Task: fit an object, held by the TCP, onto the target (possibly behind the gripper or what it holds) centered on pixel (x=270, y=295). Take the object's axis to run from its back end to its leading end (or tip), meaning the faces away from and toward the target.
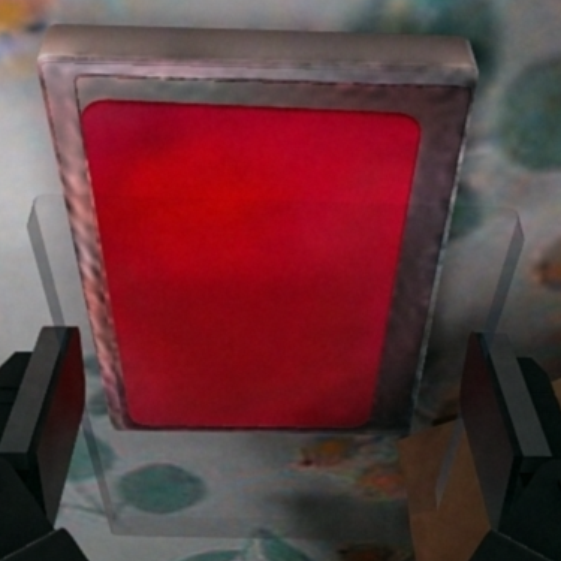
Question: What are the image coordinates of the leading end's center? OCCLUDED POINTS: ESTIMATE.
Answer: (278, 399)

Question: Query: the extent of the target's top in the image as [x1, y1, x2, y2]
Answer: [62, 76, 491, 435]

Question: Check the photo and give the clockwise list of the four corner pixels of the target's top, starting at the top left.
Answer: (62, 76), (491, 88), (402, 435), (122, 433)

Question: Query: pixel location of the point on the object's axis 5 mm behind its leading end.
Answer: (278, 419)

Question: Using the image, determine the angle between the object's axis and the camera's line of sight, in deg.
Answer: 60°

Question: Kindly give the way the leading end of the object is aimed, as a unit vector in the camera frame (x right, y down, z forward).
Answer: [-0.01, -0.73, 0.68]

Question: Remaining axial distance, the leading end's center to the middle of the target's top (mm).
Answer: 22.4 mm

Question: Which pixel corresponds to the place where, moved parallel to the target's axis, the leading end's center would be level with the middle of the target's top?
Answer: (277, 319)

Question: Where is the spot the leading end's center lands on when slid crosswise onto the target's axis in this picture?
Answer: (270, 376)

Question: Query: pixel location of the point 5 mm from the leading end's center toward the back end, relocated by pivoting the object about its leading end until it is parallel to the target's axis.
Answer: (278, 419)

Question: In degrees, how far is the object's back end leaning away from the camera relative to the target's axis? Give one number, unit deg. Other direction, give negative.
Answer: +3

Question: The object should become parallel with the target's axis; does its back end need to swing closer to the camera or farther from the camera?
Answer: Closer

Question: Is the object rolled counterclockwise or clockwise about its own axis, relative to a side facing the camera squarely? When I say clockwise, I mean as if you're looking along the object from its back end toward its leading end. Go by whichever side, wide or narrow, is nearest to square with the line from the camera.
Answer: Clockwise

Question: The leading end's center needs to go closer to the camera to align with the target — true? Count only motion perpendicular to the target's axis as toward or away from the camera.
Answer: Yes

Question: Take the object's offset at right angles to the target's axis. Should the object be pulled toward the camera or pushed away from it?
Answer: pulled

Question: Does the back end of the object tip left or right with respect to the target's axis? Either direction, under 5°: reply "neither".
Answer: neither
